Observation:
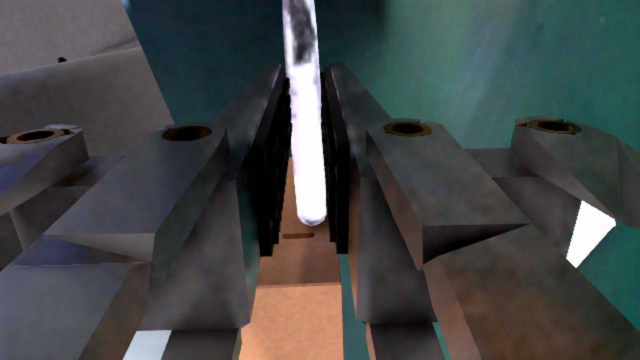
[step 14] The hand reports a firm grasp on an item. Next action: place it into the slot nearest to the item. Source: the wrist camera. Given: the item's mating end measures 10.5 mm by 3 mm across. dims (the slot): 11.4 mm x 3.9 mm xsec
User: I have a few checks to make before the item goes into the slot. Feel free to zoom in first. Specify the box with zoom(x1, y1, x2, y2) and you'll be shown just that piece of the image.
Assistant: zoom(230, 120, 370, 260)
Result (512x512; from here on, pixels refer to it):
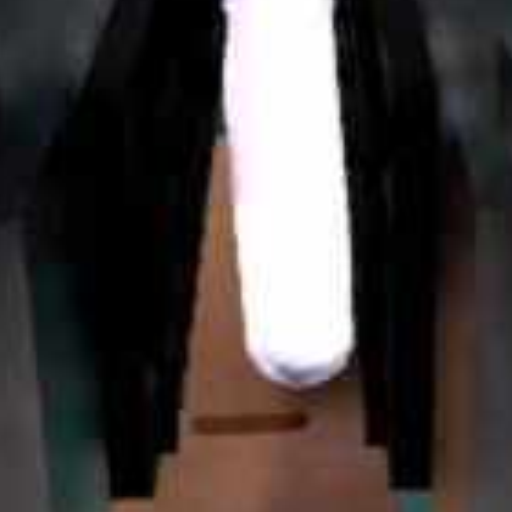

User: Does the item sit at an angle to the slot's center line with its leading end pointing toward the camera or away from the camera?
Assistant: Away

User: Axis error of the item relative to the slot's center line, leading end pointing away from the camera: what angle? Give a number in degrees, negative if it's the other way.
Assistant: 11

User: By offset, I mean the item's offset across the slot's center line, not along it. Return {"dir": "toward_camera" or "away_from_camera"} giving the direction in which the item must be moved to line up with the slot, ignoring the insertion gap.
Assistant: {"dir": "toward_camera"}

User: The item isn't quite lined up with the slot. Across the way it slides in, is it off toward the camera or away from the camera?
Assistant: away

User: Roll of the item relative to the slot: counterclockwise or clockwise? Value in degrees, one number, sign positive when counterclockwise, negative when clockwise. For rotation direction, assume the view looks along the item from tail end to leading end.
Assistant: 2

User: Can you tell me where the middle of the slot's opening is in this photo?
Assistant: (249, 424)

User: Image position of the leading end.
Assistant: (302, 378)

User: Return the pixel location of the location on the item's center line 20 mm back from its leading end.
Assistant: (291, 210)

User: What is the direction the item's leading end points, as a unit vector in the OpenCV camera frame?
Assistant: [0.04, 0.84, 0.54]

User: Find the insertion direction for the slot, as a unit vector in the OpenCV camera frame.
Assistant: [0.04, 0.93, 0.37]

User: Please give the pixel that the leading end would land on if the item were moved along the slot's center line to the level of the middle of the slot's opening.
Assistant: (302, 392)

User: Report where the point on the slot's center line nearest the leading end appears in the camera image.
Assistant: (248, 409)

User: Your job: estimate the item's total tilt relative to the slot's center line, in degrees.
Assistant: 11
